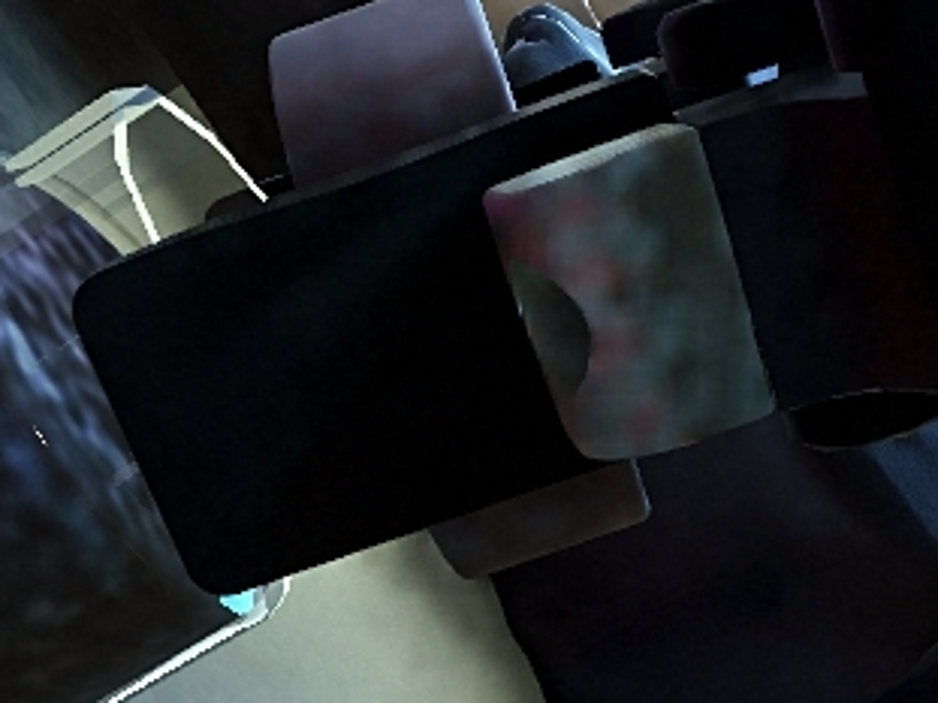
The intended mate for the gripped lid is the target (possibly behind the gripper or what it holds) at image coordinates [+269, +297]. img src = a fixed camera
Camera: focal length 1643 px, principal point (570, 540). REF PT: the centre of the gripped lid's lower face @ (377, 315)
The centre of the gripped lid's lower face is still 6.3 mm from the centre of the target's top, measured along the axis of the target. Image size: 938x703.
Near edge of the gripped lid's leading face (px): (348, 350)
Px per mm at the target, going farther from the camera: 3.5
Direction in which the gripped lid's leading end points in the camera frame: [-0.95, 0.32, 0.05]
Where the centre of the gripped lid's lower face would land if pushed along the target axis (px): (309, 357)
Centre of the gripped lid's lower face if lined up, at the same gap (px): (337, 254)
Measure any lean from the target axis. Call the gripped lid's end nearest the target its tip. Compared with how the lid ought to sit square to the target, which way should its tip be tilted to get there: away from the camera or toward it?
Away from the camera
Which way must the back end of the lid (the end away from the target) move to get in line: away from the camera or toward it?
Toward it
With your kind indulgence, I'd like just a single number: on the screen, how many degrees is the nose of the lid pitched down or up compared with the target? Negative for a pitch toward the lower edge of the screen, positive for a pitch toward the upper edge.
+13°
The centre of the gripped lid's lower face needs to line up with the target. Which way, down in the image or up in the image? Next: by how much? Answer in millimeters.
Up, 5 mm
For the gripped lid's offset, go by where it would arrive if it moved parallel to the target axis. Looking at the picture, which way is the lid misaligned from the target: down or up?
Down
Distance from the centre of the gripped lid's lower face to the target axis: 5 mm
